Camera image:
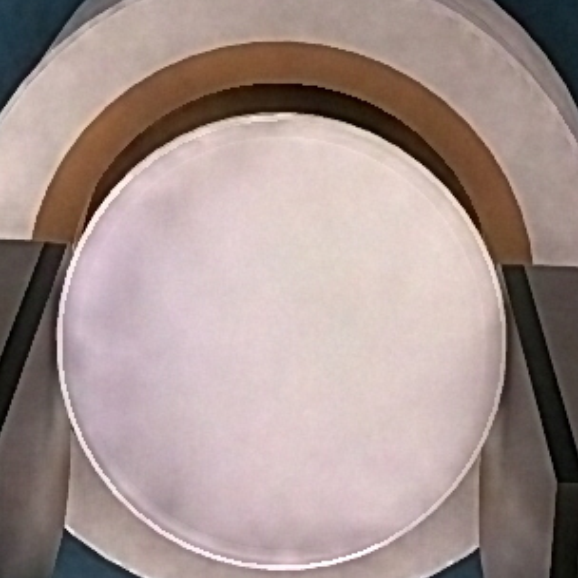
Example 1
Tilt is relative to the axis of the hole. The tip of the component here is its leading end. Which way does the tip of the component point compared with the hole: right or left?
Left

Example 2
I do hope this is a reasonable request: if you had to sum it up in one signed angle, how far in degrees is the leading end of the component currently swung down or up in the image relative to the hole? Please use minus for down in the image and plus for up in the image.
-13.4°

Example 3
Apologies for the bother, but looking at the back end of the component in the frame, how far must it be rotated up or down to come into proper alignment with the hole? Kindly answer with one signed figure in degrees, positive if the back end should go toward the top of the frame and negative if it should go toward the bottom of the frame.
-13.4°

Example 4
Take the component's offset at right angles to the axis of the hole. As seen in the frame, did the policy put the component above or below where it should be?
Above

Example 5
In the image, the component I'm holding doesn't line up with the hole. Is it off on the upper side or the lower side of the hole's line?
upper

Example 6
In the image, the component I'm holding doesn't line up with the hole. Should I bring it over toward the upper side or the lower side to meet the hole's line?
lower
